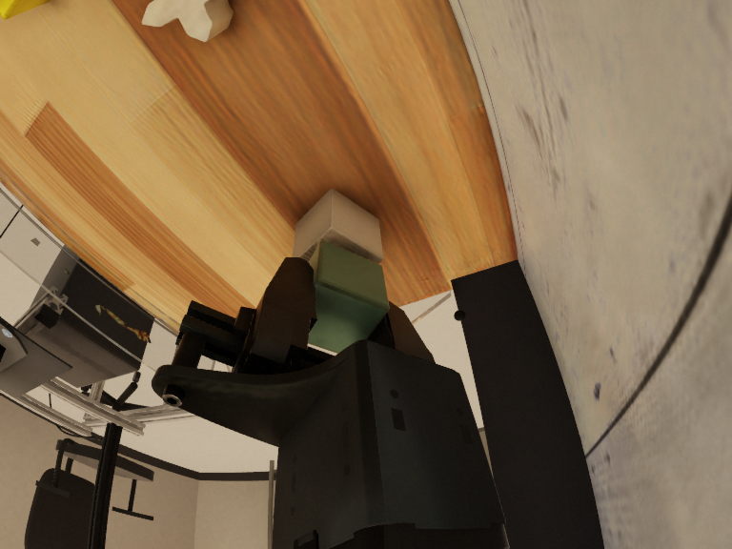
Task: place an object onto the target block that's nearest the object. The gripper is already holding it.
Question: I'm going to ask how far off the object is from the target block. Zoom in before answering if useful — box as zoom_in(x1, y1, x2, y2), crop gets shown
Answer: zoom_in(230, 210, 420, 400)
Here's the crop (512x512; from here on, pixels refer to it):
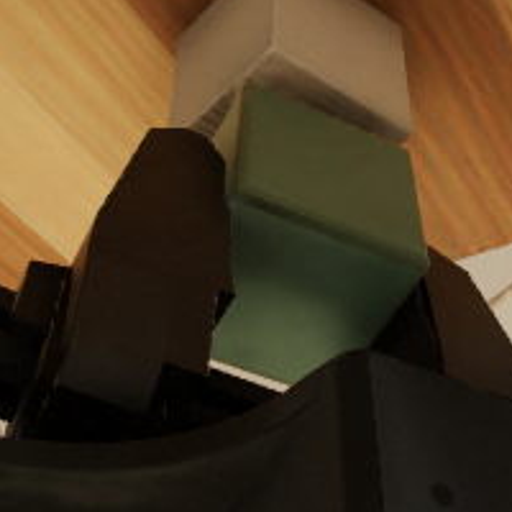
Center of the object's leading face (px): x=288, y=184
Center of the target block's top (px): x=287, y=144
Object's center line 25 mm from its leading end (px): x=287, y=288
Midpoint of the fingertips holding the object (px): x=284, y=239
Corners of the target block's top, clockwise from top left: x=161, y=151, x=271, y=47, x=416, y=137, x=301, y=223
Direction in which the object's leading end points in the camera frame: [-0.06, -0.57, 0.82]
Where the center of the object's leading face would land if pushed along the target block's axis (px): x=288, y=145
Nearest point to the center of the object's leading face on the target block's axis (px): x=287, y=183
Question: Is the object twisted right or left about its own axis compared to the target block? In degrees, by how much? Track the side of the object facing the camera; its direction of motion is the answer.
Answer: Left, 13°
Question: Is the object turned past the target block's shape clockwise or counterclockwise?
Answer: counterclockwise
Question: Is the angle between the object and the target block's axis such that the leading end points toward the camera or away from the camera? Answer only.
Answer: Away
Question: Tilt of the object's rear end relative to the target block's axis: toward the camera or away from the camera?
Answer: Toward
